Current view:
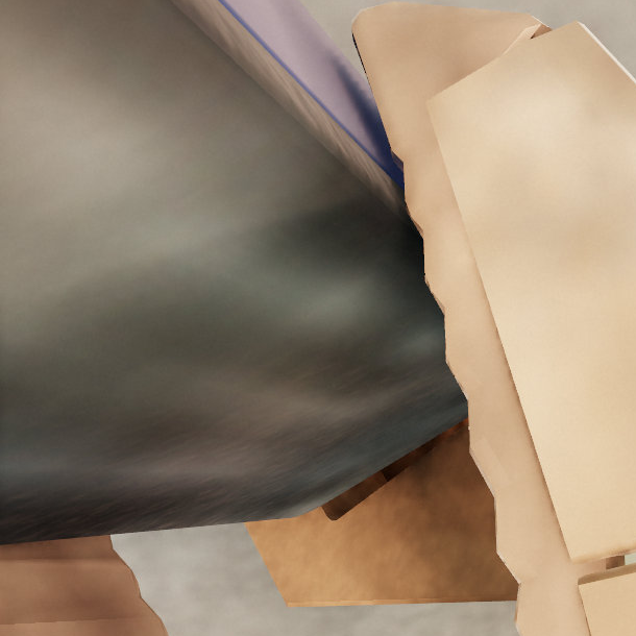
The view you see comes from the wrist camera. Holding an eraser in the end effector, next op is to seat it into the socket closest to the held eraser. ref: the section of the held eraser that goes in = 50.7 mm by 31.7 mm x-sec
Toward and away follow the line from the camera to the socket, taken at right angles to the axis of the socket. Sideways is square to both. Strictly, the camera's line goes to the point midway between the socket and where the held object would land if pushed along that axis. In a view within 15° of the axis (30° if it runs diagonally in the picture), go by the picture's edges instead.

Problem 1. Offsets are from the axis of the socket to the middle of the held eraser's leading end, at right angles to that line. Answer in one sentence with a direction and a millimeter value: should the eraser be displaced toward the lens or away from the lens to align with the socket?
It should be displaced 2 mm away from the lens.

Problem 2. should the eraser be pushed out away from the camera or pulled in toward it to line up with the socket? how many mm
pushed out away from the camera, 2 mm

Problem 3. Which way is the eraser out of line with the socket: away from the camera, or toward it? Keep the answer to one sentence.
It is out of line toward the camera.

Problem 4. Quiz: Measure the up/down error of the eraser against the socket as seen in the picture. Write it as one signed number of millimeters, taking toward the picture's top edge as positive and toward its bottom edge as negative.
-1 mm

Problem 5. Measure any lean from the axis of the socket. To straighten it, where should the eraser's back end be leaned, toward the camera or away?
It should be leaned away from the camera.

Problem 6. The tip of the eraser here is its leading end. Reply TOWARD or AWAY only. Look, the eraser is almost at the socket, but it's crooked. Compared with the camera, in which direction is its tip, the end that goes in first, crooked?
AWAY

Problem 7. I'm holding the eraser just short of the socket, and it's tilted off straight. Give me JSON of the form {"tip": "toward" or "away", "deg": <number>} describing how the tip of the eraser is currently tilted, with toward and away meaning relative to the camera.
{"tip": "away", "deg": 3}

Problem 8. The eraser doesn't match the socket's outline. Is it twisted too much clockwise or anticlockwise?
clockwise

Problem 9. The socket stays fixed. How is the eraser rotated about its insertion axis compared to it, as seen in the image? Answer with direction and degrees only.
clockwise 6 degrees
